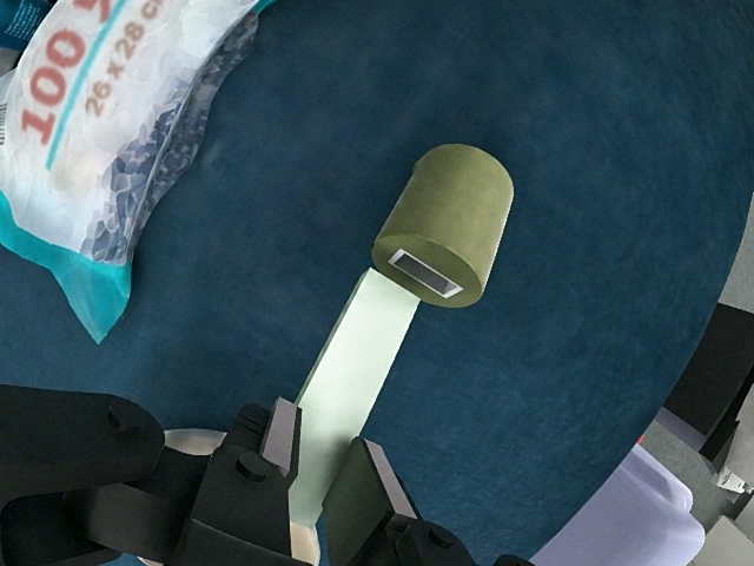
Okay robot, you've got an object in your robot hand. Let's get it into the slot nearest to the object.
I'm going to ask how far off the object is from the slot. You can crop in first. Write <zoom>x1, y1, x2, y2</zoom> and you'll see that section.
<zoom>250, 180, 580, 510</zoom>
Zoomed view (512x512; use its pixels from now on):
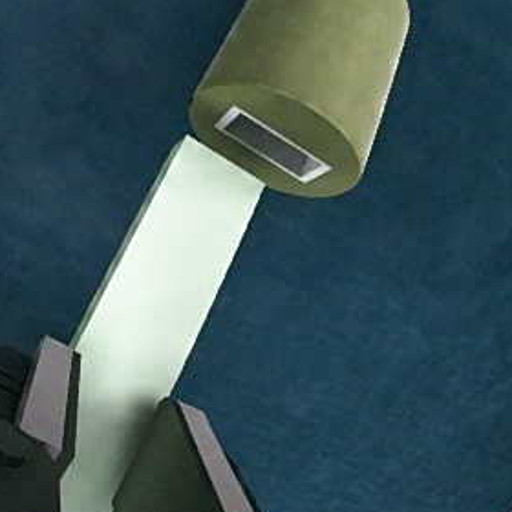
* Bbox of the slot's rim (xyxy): [222, 112, 322, 177]
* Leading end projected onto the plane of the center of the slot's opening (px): [235, 131]
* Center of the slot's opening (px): [272, 146]
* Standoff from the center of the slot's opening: 8.9 mm
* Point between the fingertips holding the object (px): [96, 437]
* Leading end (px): [218, 165]
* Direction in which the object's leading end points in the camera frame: [0.41, -0.81, 0.42]
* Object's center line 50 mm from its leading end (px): [107, 392]
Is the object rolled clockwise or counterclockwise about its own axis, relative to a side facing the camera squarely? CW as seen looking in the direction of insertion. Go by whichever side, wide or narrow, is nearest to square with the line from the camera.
Clockwise
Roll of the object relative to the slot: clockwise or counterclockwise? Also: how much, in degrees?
Clockwise, 3°
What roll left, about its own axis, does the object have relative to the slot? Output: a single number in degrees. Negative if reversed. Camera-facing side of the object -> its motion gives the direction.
-3
